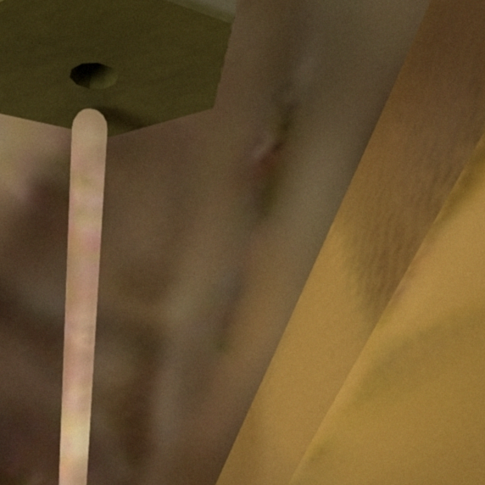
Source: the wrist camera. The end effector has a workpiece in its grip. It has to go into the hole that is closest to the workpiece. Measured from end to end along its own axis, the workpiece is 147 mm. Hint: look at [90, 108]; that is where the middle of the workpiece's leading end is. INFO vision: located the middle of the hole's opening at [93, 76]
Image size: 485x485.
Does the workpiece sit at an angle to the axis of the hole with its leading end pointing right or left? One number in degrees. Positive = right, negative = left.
1

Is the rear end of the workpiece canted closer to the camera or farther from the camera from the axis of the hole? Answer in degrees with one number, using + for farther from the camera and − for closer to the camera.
14

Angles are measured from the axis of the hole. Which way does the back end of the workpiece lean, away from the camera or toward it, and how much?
Away from the camera, 14 degrees.

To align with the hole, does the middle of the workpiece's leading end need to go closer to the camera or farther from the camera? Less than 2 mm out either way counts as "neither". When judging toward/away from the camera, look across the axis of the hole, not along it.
closer

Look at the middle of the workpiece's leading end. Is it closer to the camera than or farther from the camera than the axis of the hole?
farther

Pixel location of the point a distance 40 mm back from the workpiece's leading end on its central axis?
[74, 434]

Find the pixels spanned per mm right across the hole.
10.1

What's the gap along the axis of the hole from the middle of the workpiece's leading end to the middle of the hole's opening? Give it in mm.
0.5 mm

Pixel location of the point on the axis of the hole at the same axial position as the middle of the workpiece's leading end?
[93, 82]

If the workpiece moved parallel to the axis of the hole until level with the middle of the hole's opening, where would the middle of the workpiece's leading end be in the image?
[90, 103]
